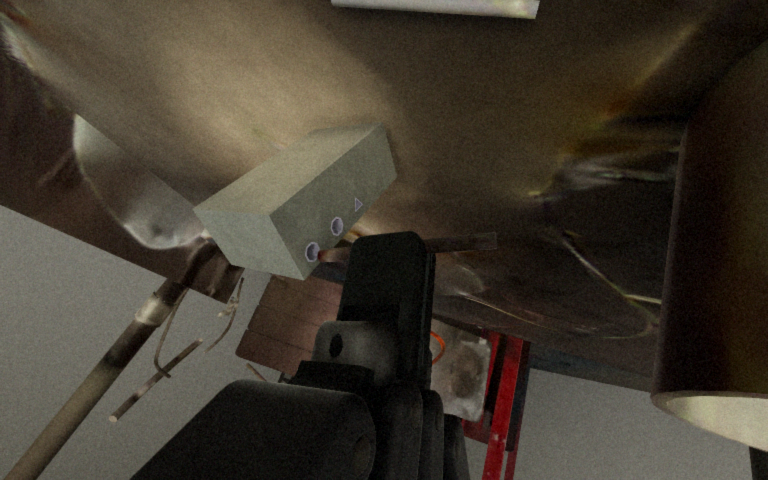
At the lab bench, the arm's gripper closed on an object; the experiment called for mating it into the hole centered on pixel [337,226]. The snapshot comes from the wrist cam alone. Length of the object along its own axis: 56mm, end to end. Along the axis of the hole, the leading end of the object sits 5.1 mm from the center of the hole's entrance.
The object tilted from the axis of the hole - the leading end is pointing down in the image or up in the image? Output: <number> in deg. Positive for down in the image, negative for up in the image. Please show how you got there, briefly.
Leading end at (321, 255)
50 mm back along its center line: (473, 242)
If it were straight, that would be at (469, 279)
The difference has a component of 36.7 px up in the image
At about 3.88 px/mm, that's 36.7 / 3.88 = 9.5 mm
Its rear end leans asin(9.5 / 50) = 11° that way, so its leading end points down in the image
Final answer: +11

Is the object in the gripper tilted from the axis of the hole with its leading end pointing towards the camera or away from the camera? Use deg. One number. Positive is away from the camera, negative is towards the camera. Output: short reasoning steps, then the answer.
If it were straight, the object would be seen about 48° from end-on
It's seen about 52° from end-on
Its rear end leans 52 - 48 = 4° away from the camera, so its leading end points towards the camera
Final answer: -4

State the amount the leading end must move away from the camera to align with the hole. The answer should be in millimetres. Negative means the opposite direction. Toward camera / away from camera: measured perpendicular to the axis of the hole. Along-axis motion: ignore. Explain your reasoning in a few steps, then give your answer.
Leading end at (321, 255), hole at (337, 226)
Gap along the axis ≈ 5.1 mm
Pushed straight in, it lands at (310, 254)
Its miss has a component of 23.1 px towards the camera
Scale that way ≈ 1.91 px/mm
Offset = 23.1 / 1.91 = 12.1 mm
Final answer: +12.1

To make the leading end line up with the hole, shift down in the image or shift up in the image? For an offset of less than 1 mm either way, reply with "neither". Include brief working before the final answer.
Leading end at (321, 255), hole at (337, 226)
Gap along the axis ≈ 5.1 mm
Pushed straight in, it lands at (310, 254)
Its miss has a component of 30.7 px down in the image
Scale that way ≈ 2.81 px/mm
Offset = 30.7 / 2.81 = 10.9 mm
Final answer: Up

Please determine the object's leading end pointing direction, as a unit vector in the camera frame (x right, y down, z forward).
[-0.89, 0.09, 0.45]
